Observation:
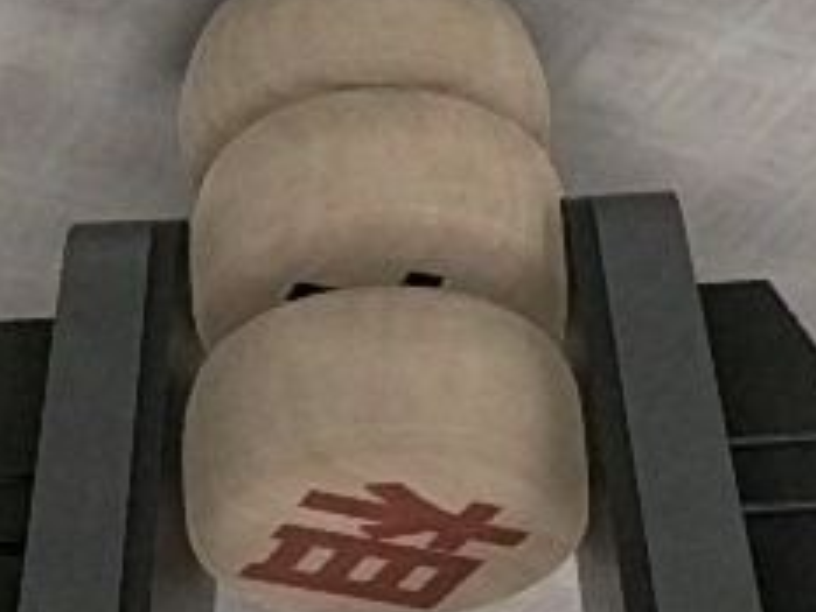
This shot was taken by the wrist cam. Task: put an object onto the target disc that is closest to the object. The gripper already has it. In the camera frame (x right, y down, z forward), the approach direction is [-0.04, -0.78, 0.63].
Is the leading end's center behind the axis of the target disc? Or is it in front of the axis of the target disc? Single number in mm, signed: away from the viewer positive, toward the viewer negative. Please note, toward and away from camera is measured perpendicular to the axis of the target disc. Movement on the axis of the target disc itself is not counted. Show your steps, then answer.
Leading end at (381, 385), target disc at (385, 334)
Gap along the axis ≈ 2.1 mm
Pushed straight on, it lands at (380, 356)
Its miss has a component of 21.4 px away from the viewer
Scale that way ≈ 8.67 px/mm
Offset = 21.4 / 8.67 = 2.5 mm
Answer: 2.5

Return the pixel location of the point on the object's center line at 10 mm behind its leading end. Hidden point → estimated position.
(388, 533)

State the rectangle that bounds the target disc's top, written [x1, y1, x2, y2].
[198, 223, 572, 428]

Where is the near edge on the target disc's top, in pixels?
(380, 222)

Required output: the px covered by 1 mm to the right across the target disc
16.3

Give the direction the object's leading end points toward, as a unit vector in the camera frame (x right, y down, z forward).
[-0.04, -0.76, 0.64]

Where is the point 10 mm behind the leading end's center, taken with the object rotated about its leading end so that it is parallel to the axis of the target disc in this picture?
(388, 534)
